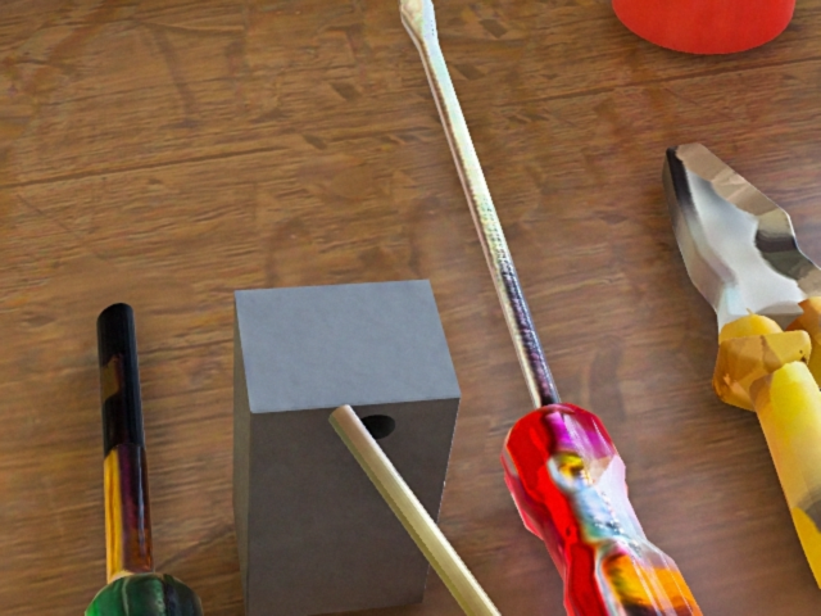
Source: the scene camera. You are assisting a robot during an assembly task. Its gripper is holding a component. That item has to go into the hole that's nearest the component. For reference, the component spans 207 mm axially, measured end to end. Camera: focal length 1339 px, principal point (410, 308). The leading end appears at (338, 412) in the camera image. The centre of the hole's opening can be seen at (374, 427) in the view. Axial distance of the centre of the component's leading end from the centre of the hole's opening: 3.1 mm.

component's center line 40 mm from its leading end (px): (458, 598)
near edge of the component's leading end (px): (338, 405)
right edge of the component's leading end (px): (349, 405)
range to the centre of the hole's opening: 24.8 cm
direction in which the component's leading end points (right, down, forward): [-0.51, -0.72, 0.47]
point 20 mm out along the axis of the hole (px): (393, 515)
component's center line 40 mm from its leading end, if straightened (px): (376, 605)
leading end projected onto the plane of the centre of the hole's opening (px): (336, 398)
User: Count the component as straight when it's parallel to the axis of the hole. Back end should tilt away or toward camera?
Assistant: toward
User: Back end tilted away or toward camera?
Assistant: away
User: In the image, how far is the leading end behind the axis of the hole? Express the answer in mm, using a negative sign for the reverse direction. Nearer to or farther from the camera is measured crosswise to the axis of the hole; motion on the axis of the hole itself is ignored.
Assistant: -10.2
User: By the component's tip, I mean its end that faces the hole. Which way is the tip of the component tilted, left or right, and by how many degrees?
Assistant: Left, 19 degrees
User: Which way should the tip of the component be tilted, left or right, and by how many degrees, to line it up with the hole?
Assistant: Right, 19 degrees
